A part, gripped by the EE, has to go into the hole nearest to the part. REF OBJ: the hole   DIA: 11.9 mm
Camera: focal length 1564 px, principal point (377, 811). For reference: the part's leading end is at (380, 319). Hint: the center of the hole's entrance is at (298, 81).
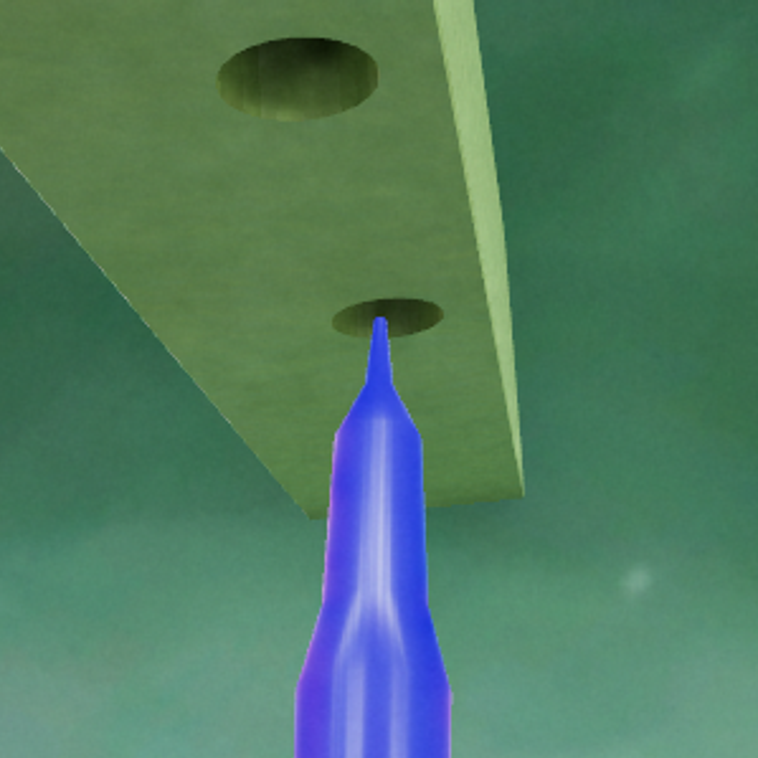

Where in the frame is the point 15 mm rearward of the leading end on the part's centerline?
(376, 522)
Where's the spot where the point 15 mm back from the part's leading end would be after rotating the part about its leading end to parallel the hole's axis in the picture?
(396, 532)
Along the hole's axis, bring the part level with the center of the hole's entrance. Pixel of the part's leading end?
(360, 56)
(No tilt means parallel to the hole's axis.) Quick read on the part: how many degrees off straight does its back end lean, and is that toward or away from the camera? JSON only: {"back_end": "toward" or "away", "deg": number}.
{"back_end": "toward", "deg": 9}
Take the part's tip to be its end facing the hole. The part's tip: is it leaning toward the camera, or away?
away
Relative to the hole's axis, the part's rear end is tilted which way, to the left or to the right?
Left
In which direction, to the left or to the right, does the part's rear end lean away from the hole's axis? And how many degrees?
5° left
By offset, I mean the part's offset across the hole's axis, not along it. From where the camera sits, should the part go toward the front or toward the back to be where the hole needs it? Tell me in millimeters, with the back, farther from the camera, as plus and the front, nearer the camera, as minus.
+2.7 mm
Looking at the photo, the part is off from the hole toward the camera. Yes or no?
Yes
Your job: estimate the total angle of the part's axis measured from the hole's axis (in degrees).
11
